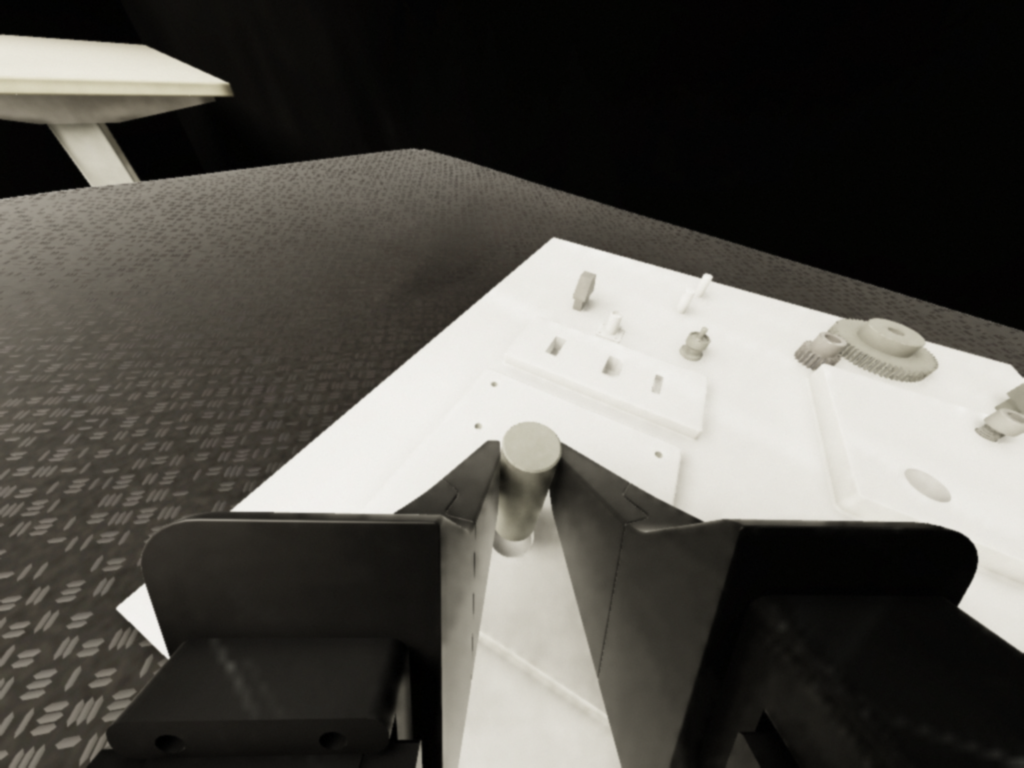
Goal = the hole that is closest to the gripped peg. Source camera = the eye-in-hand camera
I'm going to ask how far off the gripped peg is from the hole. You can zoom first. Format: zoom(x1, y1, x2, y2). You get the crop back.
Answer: zoom(410, 400, 590, 580)
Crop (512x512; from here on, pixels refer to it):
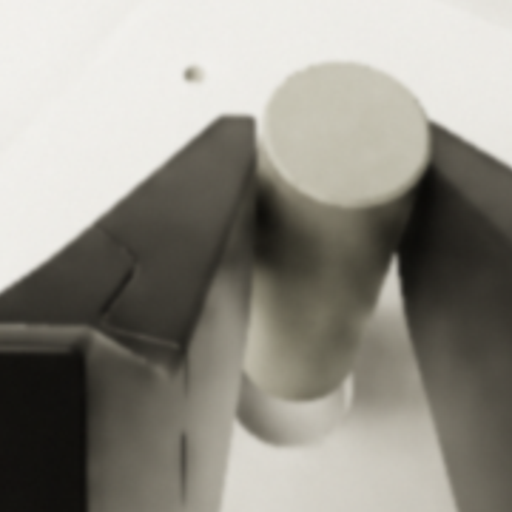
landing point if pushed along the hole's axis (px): (291, 362)
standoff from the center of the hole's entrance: 7.5 mm
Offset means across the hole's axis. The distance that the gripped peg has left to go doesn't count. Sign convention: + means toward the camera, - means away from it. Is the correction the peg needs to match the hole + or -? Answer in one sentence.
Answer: The correction is +.
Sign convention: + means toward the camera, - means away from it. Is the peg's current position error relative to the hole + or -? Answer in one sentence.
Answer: The error is -.
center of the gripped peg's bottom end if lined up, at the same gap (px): (293, 355)
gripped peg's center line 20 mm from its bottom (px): (313, 270)
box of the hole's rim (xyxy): [225, 315, 352, 446]
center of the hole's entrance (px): (289, 378)
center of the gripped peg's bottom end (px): (296, 339)
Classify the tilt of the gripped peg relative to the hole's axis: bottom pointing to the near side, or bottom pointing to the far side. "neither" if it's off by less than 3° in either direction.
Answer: neither
